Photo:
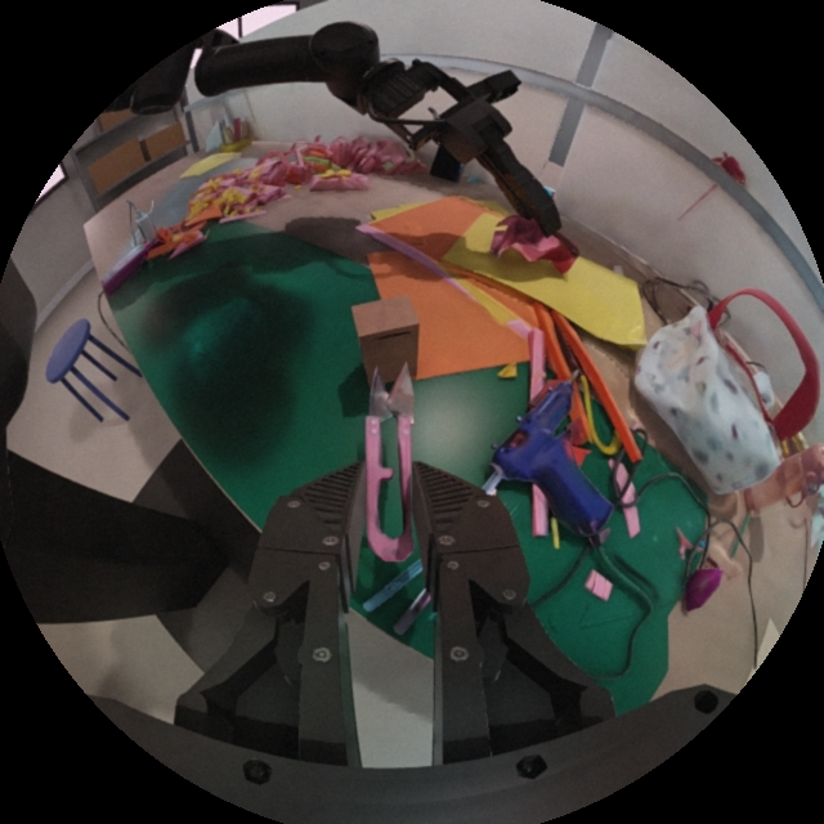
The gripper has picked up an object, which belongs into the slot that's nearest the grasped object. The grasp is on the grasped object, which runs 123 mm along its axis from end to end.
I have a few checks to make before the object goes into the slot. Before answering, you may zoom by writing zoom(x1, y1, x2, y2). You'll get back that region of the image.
zoom(300, 270, 560, 530)
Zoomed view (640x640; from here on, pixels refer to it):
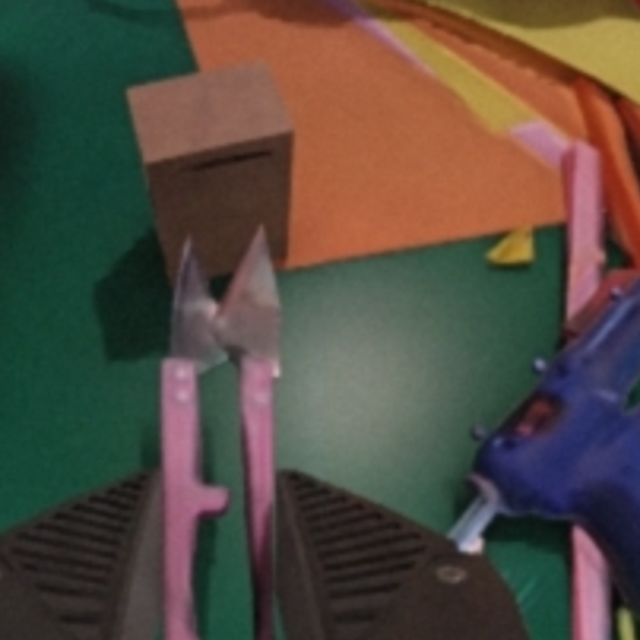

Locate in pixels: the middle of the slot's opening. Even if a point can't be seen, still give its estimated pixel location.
(224, 160)

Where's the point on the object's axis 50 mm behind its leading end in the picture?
(226, 392)

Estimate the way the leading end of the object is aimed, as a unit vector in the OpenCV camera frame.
[-0.04, -0.85, 0.52]

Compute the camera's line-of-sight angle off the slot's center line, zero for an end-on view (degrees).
51.2°

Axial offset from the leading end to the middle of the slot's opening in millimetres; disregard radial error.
24 mm

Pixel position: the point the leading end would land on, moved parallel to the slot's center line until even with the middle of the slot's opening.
(205, 160)

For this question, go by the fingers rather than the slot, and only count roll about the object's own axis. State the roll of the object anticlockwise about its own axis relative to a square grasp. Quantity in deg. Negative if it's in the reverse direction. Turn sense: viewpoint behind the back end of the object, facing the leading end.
5.8

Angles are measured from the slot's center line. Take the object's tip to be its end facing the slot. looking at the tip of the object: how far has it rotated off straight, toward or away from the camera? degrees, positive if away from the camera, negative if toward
+8.7°

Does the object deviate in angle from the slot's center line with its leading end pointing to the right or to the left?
Right

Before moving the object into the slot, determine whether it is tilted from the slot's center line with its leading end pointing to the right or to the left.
Right

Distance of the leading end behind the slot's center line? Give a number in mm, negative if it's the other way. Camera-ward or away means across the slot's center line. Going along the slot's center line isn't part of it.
-3

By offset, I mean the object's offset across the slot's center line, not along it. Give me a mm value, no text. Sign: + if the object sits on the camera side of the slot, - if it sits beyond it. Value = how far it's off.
3
